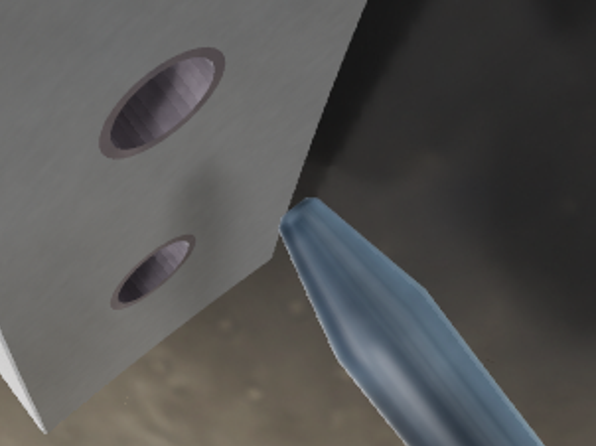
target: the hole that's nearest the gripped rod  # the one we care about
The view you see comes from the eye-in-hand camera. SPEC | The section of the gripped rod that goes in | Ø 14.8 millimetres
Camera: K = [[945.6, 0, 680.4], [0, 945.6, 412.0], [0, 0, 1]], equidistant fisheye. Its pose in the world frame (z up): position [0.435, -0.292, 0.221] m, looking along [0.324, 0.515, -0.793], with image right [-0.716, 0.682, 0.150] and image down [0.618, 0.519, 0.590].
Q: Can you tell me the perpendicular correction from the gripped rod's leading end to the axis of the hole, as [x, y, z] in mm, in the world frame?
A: [2.1, -2.7, 5.8]
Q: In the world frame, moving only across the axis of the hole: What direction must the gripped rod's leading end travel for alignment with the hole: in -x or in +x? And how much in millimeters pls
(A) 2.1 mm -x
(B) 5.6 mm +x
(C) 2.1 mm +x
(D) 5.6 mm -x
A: C
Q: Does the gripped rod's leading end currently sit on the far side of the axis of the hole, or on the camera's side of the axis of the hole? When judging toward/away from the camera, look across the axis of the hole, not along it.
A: Far side
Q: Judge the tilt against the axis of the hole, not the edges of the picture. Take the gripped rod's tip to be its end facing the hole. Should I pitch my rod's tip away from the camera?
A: Yes.
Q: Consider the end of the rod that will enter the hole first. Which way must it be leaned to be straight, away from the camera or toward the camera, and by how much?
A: Away from the camera, 14°
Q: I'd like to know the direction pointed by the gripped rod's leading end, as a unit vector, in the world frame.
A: [-0.21, -0.95, -0.22]
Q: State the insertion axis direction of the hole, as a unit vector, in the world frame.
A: [-0.06, -0.91, -0.41]
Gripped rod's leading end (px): (293, 207)
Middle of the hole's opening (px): (162, 104)
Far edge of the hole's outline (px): (178, 122)
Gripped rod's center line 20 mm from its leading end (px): (384, 328)
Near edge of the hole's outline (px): (145, 83)
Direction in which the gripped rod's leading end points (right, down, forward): [-0.53, -0.76, -0.38]
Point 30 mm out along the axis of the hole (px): (299, 278)
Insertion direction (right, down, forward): [-0.64, -0.75, -0.17]
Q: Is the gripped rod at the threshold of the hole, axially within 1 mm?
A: No
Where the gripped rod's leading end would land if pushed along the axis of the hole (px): (200, 90)
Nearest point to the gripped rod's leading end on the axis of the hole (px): (257, 226)
